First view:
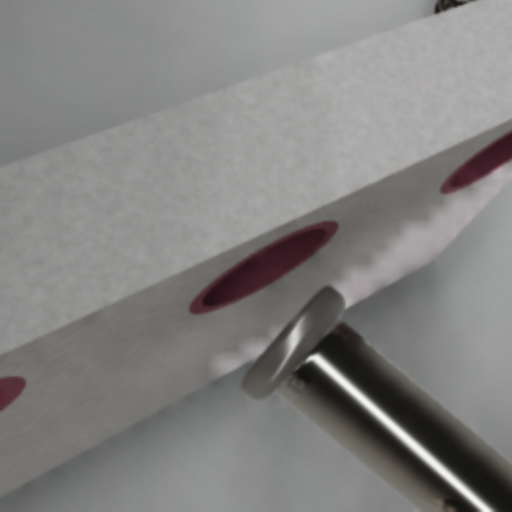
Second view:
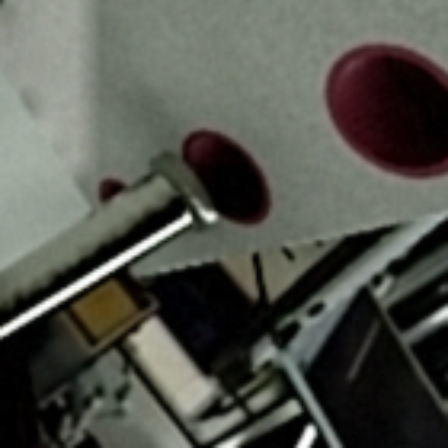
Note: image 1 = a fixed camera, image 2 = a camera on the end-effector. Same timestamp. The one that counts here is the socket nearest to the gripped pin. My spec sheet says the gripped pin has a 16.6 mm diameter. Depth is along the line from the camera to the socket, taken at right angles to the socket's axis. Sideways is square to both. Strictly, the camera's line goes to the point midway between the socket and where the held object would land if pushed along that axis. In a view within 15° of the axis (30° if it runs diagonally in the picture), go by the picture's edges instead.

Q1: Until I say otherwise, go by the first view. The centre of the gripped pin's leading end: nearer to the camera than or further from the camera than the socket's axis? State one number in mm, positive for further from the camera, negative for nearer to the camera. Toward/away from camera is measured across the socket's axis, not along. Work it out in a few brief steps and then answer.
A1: The first view: leading end at x=282, y=333, socket at x=266, y=267
The second view: leading end at x=190, y=186, socket at x=223, y=178
Let g be the gap along the axis, d the offset away from the first view's camera, and s the offset to the right in the first view
s ≈ -2.6 mm
In the first view it looks 8.2 mm out along the axis: 0.98 g + 0.21 d = 8.2
In the second view it looks -2.3 mm across the axis (down is positive): -0.97 d + 0.24 s = -2.3
Solving: g = 8.0 mm, d = 1.7 mm
Answer: 1.7
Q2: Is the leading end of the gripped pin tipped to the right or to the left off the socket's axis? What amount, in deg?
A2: left, 18 degrees
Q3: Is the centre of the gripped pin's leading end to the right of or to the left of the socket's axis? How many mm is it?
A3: left, 2.6 mm
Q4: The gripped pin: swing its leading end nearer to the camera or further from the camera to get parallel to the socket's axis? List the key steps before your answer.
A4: If it were straight, the gripped pin would be seen about 81° from end-on
It's seen about 88° from end-on
Its rear end leans 88 - 81 = 7° further from the camera, so its leading end points nearer to the camera
Answer: further
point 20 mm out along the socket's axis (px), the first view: x=350, y=402
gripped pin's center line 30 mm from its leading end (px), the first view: x=464, y=484
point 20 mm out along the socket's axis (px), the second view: x=146, y=233
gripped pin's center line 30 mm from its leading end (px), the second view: x=52, y=276
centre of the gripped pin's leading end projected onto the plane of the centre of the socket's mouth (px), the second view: x=221, y=164
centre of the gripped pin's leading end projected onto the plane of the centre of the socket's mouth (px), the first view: x=249, y=280
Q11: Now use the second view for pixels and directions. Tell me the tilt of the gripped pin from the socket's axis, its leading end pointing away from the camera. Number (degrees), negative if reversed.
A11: -19
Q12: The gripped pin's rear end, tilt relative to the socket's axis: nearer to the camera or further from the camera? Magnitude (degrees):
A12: further, 19 degrees
